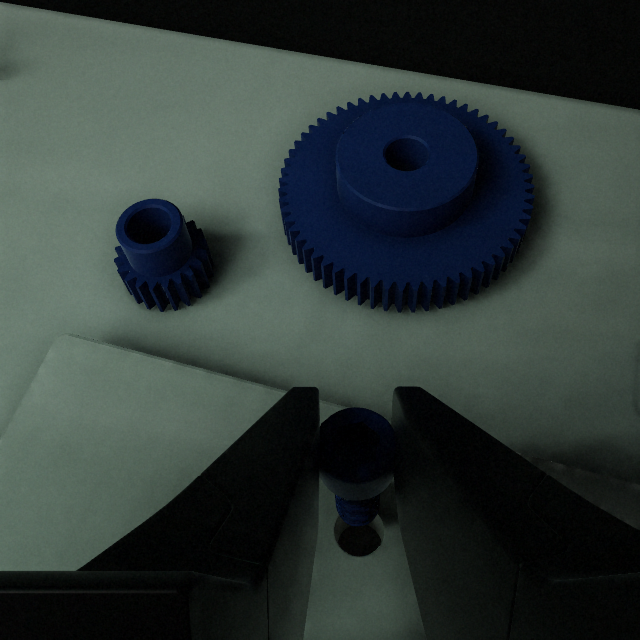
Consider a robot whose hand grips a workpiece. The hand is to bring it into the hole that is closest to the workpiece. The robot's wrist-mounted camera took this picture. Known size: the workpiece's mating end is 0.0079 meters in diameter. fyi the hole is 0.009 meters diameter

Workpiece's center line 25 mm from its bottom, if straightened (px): (355, 461)
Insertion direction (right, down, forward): [0.06, 0.49, 0.87]
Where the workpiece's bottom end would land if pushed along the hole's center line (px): (357, 510)
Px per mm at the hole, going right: 5.4
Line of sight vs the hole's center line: 13°
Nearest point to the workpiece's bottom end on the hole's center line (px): (359, 525)
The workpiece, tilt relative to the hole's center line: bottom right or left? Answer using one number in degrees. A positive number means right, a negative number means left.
0
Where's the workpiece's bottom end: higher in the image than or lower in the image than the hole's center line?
Higher
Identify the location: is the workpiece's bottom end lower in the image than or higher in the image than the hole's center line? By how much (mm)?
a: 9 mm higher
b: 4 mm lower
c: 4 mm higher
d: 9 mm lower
c
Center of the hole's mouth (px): (359, 530)
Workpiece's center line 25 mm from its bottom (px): (356, 450)
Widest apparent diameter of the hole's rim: 50 px
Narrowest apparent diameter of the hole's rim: 48 px
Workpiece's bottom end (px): (357, 504)
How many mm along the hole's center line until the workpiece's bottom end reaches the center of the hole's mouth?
Can't tell exactly from nearly end-on: probably 0 to 7 mm. A side view would settle it.
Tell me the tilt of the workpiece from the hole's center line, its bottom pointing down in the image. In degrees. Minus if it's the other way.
4
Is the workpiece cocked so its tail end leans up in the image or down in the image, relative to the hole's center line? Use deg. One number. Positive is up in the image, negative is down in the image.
4
